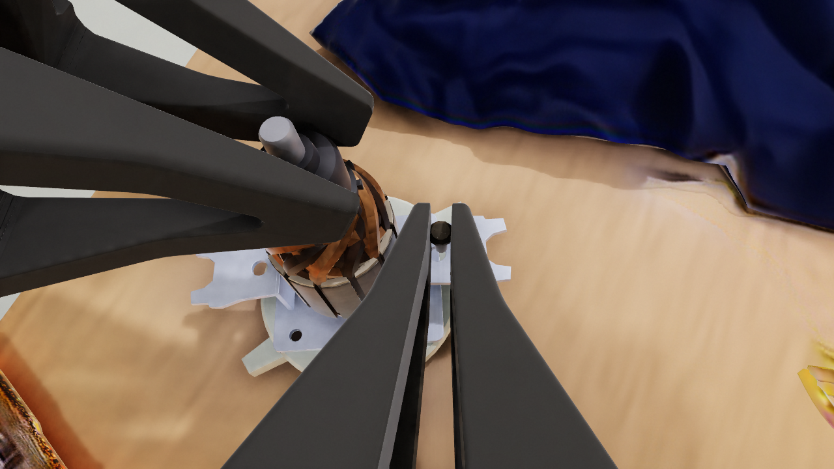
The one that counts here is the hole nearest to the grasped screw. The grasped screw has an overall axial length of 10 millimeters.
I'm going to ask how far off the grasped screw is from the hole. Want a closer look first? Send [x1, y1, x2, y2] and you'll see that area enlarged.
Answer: [390, 190, 510, 310]
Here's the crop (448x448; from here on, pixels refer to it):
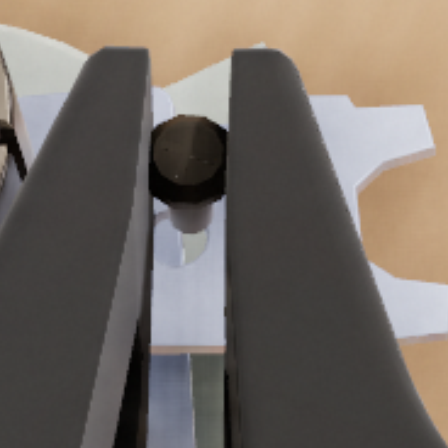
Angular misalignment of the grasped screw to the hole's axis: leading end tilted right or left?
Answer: Left
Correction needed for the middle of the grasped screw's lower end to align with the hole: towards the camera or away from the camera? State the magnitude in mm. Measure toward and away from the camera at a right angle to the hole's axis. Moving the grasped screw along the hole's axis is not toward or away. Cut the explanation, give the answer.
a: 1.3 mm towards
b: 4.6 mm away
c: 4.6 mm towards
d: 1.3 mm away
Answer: b
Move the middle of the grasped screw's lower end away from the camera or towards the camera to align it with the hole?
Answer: Away
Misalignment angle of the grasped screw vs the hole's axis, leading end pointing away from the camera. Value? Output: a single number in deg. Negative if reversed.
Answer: 4
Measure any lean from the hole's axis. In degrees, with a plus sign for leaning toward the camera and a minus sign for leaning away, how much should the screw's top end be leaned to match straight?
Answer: -4°
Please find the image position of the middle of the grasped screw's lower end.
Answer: (191, 216)
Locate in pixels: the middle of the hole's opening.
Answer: (175, 236)
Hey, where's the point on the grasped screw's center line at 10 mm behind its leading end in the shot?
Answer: (188, 151)
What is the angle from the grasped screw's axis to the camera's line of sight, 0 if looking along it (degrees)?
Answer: 21
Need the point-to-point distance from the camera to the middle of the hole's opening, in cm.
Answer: 14.7 cm
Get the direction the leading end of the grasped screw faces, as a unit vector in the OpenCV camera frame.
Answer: [0.06, 0.38, 0.92]
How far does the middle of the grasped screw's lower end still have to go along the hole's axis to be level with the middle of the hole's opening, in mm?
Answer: 12.8 mm
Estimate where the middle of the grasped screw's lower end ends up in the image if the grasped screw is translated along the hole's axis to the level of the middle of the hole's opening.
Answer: (205, 296)
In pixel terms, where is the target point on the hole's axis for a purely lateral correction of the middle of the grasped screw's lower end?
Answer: (158, 152)
